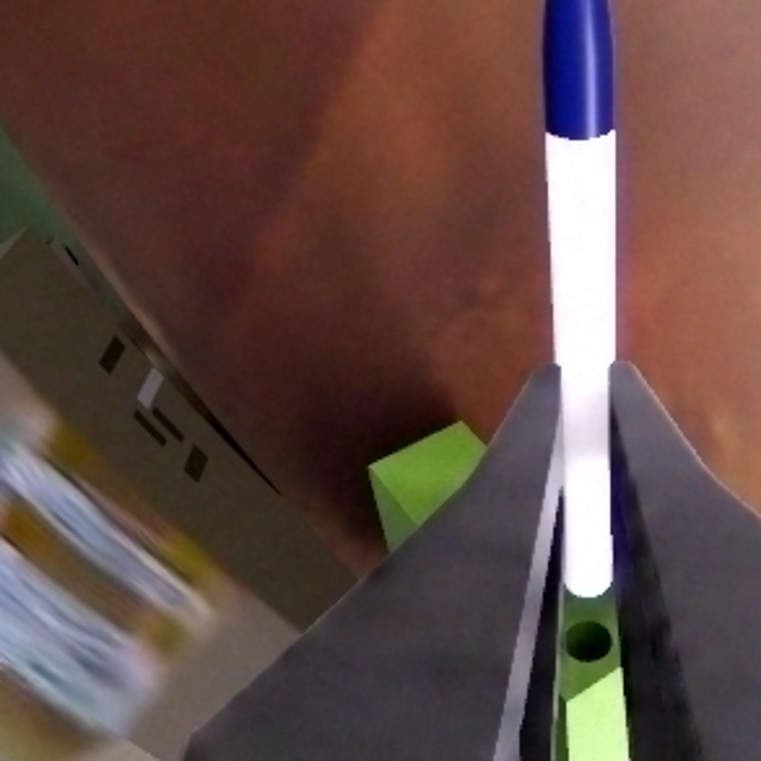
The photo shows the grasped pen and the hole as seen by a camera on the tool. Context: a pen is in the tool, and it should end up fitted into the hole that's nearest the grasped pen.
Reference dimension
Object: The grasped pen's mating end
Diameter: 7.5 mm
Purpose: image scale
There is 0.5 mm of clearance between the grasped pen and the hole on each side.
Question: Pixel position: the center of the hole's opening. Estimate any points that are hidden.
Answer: [587, 641]
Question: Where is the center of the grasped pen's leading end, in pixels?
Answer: [587, 578]
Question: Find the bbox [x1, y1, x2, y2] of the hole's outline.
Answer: [563, 621, 612, 662]
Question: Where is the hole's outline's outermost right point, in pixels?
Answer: [612, 640]
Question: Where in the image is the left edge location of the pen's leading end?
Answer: [564, 578]
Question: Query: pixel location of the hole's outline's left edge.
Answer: [563, 641]
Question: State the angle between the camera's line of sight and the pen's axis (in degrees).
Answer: 37 deg
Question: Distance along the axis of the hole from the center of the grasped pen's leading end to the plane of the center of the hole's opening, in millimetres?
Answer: 15.0 mm
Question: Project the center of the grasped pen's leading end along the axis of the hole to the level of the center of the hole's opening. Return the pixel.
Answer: [588, 626]
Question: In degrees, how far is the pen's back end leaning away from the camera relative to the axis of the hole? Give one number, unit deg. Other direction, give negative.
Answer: 1
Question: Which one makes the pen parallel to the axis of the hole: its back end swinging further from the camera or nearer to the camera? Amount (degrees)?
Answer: nearer, 1 deg
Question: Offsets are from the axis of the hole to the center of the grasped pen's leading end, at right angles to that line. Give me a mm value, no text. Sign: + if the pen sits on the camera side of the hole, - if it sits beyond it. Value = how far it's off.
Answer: -3.1
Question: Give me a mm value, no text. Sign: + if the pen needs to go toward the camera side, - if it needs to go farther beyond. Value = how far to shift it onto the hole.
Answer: 3.1
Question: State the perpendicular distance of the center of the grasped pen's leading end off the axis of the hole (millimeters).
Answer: 3.1 mm
